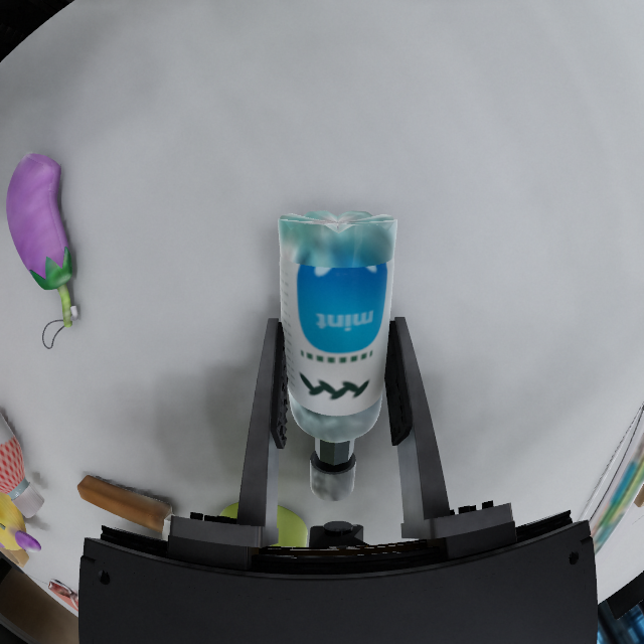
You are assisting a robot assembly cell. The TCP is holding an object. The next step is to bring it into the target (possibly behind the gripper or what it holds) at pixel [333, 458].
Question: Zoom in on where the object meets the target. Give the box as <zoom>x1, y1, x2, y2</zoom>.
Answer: <zoom>260, 320, 480, 540</zoom>
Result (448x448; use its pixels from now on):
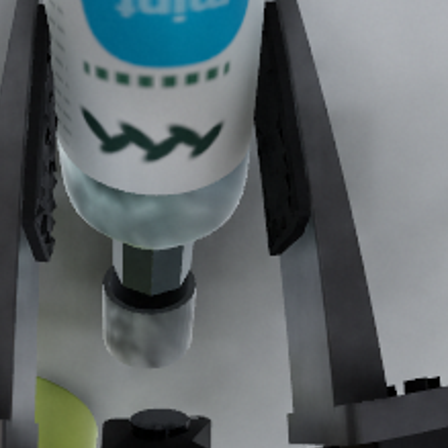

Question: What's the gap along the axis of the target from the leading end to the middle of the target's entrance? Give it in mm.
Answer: 7.4 mm

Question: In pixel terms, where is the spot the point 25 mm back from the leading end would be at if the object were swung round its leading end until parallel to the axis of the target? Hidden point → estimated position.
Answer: [154, 186]

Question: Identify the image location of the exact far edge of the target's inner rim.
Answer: [150, 257]

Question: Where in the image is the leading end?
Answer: [152, 266]

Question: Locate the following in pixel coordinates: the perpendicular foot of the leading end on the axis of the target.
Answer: [150, 261]

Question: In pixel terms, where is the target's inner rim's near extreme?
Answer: [148, 309]

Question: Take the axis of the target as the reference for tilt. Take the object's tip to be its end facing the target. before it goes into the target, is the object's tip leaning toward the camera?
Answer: no

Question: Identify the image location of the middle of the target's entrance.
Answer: [149, 282]

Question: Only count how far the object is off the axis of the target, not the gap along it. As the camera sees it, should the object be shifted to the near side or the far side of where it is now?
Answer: the far side

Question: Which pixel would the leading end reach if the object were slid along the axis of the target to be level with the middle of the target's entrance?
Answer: [151, 287]

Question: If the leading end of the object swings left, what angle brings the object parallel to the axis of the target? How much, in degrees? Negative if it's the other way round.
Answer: 0

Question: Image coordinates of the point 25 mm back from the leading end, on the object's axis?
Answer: [153, 196]
